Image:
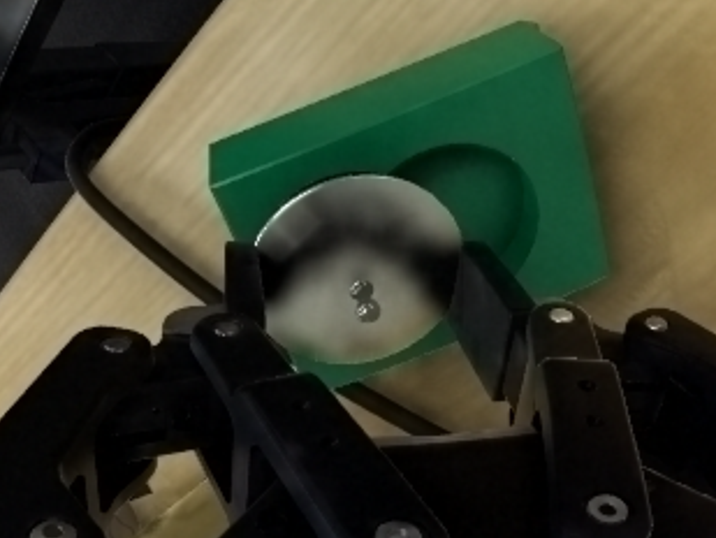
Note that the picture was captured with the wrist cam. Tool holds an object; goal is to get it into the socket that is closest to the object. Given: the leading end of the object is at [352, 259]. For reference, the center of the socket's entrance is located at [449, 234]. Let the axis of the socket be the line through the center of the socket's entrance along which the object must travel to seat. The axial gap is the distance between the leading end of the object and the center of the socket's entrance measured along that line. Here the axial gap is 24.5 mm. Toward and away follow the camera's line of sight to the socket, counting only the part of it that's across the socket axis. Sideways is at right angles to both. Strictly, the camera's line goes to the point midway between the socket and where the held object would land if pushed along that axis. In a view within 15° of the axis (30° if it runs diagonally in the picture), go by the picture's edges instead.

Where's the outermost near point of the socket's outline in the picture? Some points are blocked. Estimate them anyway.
[414, 154]
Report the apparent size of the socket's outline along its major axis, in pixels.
194 px
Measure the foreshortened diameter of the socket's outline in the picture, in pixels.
160 px
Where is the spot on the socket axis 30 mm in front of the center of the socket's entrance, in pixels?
[483, 292]
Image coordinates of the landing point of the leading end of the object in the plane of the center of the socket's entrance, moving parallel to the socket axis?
[336, 212]
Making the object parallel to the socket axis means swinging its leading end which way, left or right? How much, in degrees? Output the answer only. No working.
left, 0.5 degrees
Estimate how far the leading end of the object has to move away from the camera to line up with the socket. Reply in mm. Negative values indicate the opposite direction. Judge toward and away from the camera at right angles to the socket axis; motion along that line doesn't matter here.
21.9
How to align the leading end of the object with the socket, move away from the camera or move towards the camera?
away
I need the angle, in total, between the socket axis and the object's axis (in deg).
0.6 degrees
